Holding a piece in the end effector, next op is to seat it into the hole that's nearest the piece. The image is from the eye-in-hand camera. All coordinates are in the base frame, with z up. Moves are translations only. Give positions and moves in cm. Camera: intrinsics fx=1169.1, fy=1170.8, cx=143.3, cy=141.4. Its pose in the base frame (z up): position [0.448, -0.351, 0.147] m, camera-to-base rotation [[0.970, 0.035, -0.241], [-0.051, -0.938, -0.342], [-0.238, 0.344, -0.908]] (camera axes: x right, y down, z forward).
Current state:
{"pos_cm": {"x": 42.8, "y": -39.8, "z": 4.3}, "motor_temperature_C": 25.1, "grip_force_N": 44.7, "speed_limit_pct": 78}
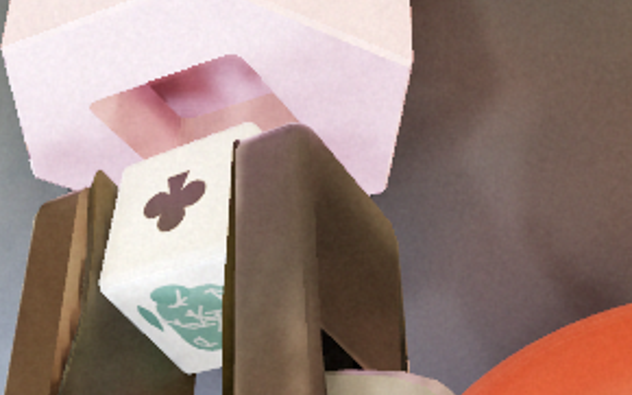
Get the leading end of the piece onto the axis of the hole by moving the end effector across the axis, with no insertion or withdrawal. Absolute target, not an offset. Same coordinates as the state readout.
{"x": 42.6, "y": -39.6, "z": 4.4}
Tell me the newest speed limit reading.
78%
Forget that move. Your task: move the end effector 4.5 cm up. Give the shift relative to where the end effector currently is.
{"x": 0.0, "y": 0.0, "z": 4.5}
